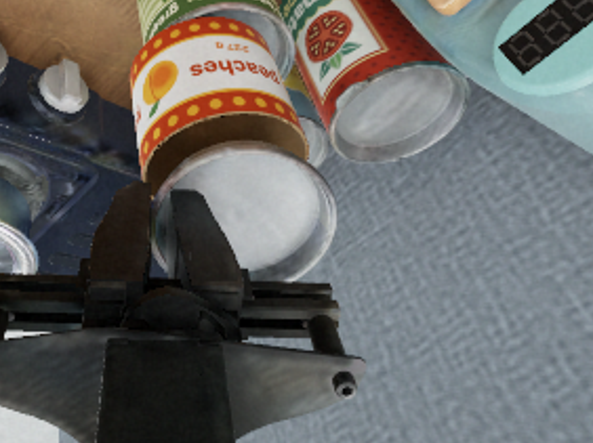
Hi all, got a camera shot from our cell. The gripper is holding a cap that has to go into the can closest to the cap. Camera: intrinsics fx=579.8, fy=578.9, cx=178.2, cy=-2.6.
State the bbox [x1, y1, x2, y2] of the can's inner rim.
[145, 112, 305, 214]
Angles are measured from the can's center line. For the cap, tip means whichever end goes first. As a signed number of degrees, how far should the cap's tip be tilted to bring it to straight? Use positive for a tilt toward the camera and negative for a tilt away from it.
+16°
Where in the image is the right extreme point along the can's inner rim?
[306, 146]
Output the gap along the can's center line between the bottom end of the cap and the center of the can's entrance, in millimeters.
18
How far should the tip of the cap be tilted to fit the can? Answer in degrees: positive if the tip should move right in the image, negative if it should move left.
-2°
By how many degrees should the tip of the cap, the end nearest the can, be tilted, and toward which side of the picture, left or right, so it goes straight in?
2° to the left
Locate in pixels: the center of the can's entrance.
[226, 167]
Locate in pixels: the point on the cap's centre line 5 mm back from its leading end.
[241, 218]
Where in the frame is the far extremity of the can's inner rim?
[238, 211]
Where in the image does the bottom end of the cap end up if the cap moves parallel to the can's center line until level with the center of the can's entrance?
[228, 168]
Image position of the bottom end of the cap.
[239, 208]
